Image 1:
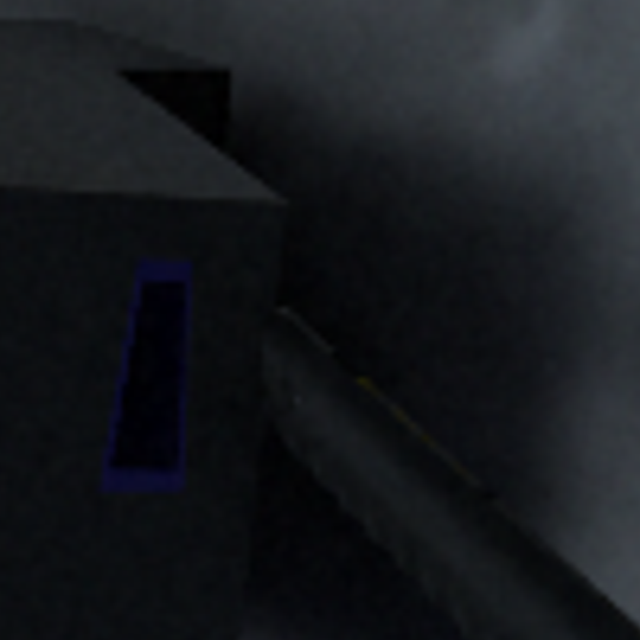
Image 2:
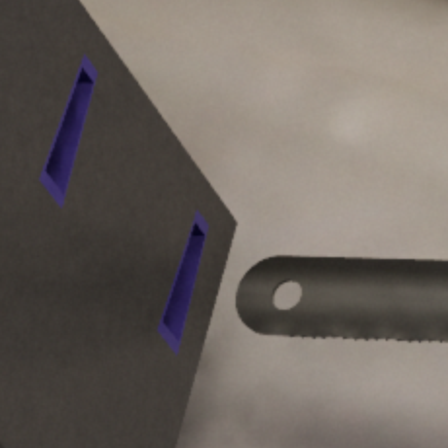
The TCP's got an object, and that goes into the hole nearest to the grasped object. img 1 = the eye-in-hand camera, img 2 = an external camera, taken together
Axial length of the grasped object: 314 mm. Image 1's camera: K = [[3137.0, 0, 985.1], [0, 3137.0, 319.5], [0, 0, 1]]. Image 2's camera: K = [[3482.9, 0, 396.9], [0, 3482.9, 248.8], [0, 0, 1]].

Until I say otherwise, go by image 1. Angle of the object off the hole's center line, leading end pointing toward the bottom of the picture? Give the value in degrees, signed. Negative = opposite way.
-1

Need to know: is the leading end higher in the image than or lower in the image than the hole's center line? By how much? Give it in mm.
1.2 mm higher

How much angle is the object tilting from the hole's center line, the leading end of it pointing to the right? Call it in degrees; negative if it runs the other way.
0

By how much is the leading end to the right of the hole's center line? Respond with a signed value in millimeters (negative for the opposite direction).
+7.2

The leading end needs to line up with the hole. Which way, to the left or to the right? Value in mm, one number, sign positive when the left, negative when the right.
+7.2
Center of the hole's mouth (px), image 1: [160, 376]
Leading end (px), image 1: [267, 359]
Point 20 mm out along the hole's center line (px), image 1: [231, 451]
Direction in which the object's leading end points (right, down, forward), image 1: [-0.46, -0.25, 0.85]
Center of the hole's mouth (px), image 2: [186, 281]
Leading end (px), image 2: [237, 293]
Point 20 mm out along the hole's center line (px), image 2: [338, 285]
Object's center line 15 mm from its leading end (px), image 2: [349, 297]
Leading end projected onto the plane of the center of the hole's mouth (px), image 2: [213, 293]
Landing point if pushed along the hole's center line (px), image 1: [255, 348]
